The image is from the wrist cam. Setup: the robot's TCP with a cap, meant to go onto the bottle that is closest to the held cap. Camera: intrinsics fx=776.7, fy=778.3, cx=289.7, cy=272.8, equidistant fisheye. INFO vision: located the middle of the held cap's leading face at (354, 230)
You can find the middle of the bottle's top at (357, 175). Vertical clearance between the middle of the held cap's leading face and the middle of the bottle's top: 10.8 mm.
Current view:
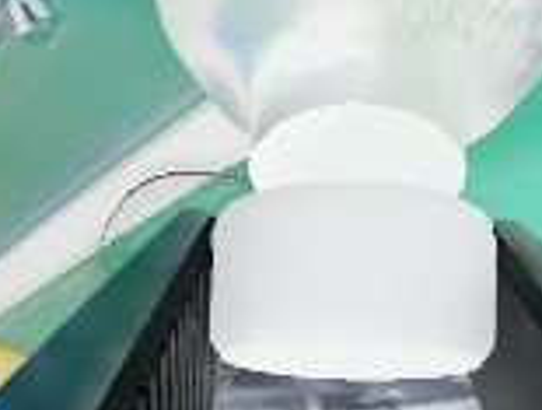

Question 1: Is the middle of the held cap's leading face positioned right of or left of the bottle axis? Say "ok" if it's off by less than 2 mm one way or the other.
ok

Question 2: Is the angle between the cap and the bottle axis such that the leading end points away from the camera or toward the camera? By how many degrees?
14.8° toward

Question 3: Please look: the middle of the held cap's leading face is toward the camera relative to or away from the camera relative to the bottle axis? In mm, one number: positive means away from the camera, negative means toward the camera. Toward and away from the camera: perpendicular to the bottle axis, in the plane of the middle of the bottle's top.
-2.7

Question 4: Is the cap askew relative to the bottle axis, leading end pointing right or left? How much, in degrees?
0.1° right

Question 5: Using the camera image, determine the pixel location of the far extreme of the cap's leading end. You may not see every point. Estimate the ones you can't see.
(353, 267)

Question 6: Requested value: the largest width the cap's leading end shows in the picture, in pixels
278

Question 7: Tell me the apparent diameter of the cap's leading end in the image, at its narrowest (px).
88

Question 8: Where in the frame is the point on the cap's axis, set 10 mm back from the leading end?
(352, 307)

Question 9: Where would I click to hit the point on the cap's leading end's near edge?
(355, 179)

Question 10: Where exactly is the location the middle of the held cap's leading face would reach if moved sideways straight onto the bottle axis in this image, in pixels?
(356, 241)

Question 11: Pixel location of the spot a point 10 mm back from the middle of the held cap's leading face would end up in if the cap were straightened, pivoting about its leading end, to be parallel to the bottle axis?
(352, 300)

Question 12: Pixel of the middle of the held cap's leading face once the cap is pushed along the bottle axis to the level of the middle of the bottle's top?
(355, 163)

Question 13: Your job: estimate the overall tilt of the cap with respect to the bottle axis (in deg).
14.8
